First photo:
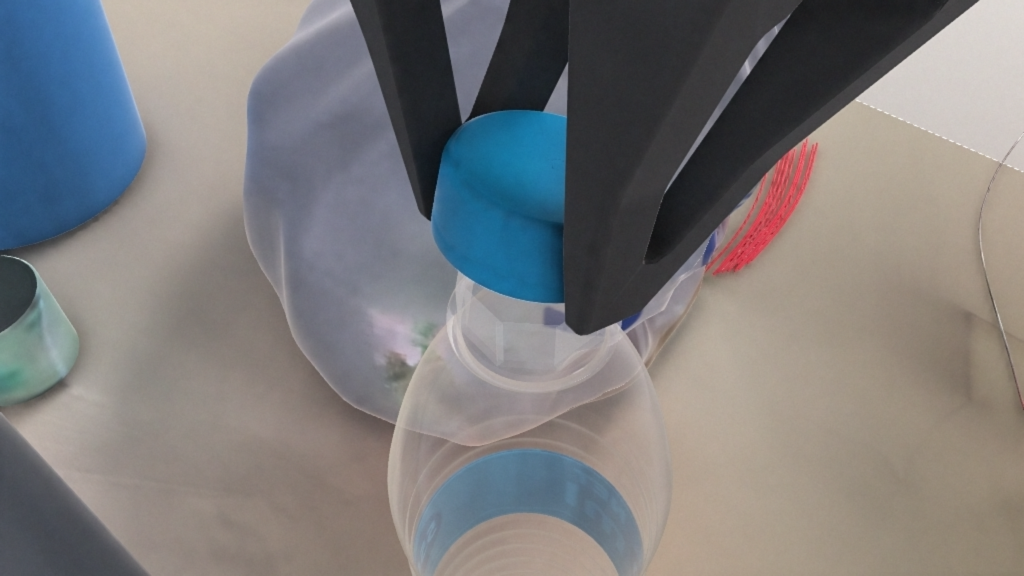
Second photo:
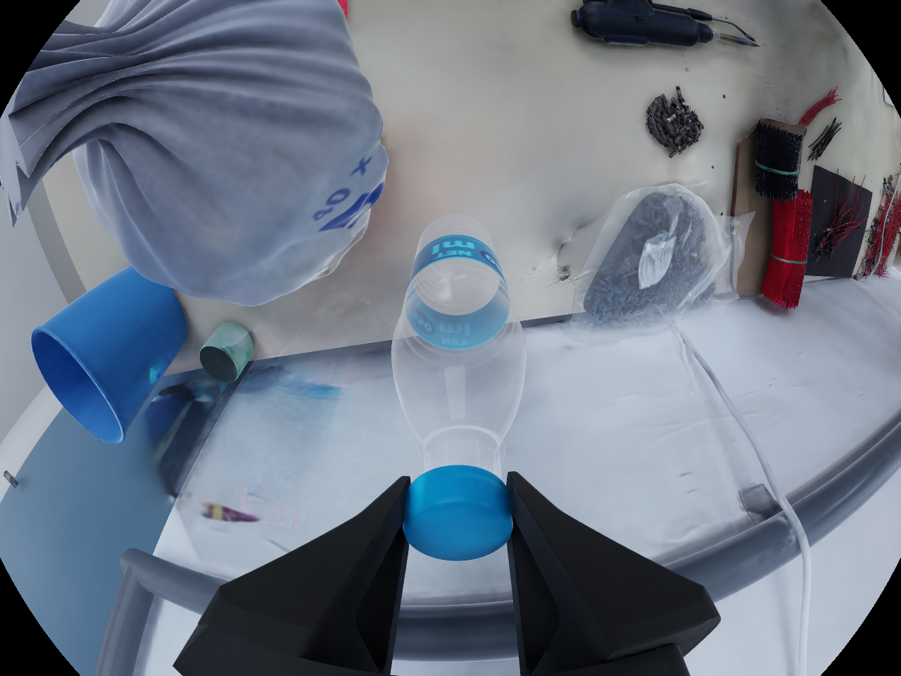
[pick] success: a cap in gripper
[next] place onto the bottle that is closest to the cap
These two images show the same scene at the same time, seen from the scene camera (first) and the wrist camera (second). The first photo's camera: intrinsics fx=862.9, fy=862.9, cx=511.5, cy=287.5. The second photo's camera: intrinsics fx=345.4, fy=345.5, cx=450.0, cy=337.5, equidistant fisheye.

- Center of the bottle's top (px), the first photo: (534, 269)
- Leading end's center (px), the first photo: (531, 235)
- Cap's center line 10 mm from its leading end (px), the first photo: (543, 185)
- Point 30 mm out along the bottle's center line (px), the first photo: (538, 129)
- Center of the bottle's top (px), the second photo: (462, 484)
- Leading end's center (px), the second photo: (457, 500)
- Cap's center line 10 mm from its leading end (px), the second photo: (457, 524)
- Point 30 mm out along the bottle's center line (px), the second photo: (464, 570)
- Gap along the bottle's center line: 6.4 mm
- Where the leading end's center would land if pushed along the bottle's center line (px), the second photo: (457, 484)
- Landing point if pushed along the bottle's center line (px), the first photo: (530, 261)
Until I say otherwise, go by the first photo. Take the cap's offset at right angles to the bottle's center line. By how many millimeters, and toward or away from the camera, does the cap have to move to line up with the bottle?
1.7 mm toward the camera.
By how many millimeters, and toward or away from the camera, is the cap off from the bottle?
1.7 mm away from the camera.
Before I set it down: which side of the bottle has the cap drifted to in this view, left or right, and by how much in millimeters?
Left, 0.7 millimeters
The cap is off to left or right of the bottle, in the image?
Left
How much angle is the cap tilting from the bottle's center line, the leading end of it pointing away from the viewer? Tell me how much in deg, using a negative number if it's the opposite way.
-9
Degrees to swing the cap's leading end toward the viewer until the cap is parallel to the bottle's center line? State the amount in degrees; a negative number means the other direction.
-9
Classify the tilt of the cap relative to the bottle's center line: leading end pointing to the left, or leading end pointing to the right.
Left
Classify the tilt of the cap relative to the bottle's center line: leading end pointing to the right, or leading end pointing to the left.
Left
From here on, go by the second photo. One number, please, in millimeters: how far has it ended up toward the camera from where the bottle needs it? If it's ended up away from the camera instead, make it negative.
+0.6 mm
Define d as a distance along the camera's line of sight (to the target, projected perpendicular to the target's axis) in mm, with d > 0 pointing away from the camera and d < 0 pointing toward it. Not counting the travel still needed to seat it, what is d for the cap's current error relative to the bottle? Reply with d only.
-0.6
